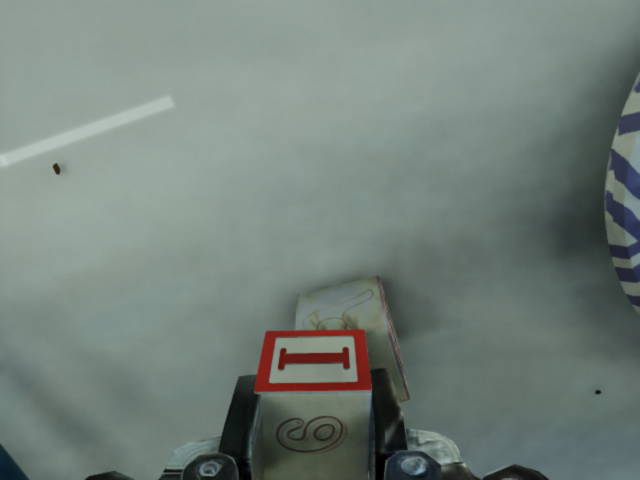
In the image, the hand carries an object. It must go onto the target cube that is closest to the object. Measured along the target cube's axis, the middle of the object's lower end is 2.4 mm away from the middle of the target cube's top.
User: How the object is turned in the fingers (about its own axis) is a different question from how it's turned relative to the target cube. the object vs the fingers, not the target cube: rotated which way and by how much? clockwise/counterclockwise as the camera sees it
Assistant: clockwise, 2°
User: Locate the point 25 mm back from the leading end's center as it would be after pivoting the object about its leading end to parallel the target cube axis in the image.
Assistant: [315, 433]
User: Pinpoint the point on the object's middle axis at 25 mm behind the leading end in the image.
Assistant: [314, 428]
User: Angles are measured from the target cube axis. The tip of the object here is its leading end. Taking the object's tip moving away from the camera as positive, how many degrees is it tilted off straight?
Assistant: 5°
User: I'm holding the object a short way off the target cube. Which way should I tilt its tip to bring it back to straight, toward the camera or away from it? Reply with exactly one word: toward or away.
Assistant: toward
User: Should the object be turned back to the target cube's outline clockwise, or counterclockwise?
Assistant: counterclockwise
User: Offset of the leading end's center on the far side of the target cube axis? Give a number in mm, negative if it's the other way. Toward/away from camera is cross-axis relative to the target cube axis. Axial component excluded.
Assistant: -4.3
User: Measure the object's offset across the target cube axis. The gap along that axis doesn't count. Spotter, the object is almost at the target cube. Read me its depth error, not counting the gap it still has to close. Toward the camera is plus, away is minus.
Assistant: +4.3 mm
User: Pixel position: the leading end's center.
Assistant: [315, 372]
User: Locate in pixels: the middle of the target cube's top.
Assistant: [353, 376]
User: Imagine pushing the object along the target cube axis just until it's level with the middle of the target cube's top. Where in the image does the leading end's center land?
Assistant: [315, 367]
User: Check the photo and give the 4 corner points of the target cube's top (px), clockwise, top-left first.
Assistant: [293, 350], [389, 326], [411, 401], [321, 421]
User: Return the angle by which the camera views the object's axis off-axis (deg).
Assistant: 35°
